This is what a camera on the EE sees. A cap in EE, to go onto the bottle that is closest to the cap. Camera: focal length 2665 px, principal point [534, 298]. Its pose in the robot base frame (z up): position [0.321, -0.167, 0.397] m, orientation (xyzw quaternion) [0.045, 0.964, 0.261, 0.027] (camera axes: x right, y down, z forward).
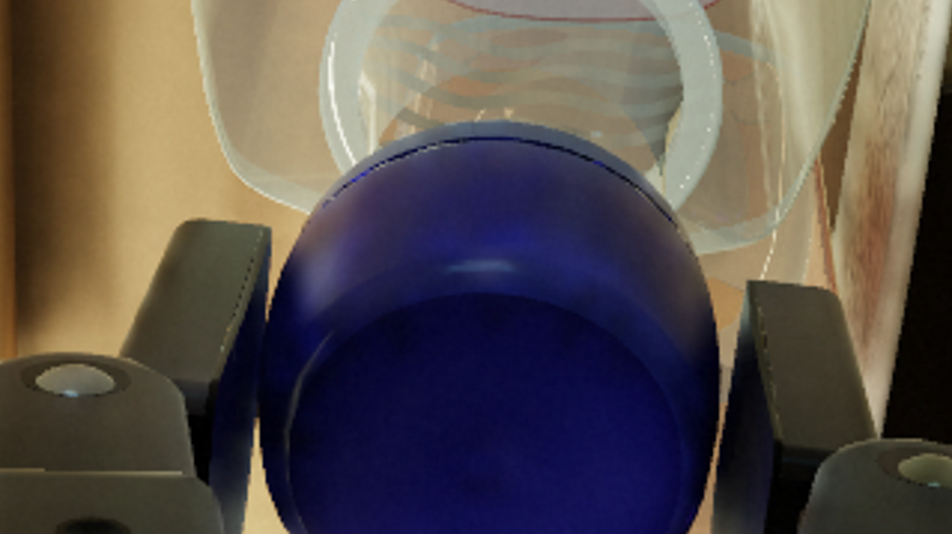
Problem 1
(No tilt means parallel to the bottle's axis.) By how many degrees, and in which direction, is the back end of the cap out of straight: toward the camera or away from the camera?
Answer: 3°, toward the camera

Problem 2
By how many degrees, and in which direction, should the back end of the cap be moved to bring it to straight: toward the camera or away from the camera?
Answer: 3°, away from the camera

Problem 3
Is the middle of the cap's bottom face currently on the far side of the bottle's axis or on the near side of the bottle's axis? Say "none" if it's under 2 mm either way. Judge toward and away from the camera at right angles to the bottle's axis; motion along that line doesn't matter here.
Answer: none

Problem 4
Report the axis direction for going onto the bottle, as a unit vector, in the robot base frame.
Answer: [0.00, 0.00, -1.00]

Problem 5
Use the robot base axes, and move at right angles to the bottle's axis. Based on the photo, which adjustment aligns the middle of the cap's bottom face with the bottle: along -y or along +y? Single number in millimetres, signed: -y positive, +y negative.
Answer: 0.4

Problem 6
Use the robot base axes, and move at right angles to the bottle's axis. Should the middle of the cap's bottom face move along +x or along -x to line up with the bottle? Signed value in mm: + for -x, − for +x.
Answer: 0.9

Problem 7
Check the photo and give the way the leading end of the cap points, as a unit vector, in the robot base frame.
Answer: [0.02, 0.05, -1.00]

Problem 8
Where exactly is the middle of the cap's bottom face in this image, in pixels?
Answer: [494, 307]

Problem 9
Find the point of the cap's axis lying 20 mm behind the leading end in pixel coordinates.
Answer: [485, 450]

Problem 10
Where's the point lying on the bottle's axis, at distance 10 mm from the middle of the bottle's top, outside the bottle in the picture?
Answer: [508, 268]

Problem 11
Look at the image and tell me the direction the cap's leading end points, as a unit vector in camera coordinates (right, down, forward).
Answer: [0.02, -0.46, 0.89]

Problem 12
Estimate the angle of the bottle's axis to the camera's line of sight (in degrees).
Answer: 28°

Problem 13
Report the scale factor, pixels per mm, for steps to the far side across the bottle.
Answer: 11.6

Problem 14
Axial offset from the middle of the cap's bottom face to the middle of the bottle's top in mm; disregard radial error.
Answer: 14.6 mm

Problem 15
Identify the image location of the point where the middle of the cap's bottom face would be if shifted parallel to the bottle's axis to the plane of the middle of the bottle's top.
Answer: [502, 209]

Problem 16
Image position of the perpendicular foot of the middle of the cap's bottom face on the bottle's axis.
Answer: [506, 301]

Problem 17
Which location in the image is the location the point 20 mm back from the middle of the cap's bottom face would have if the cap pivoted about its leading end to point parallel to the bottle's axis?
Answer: [482, 463]
